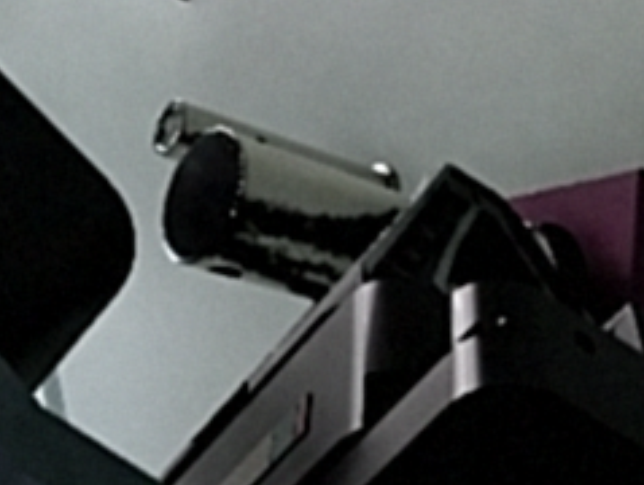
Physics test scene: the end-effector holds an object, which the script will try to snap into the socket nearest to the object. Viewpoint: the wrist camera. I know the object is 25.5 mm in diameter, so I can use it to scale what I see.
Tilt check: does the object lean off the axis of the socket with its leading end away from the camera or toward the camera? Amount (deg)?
away, 4°
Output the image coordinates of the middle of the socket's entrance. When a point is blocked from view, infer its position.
(531, 296)
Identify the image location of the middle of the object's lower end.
(515, 296)
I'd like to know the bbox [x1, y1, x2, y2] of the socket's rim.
[480, 222, 586, 373]
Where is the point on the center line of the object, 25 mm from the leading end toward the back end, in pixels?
(408, 261)
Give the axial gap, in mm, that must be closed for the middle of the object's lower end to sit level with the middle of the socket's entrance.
3.7 mm
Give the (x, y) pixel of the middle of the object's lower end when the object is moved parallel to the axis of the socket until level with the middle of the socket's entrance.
(531, 300)
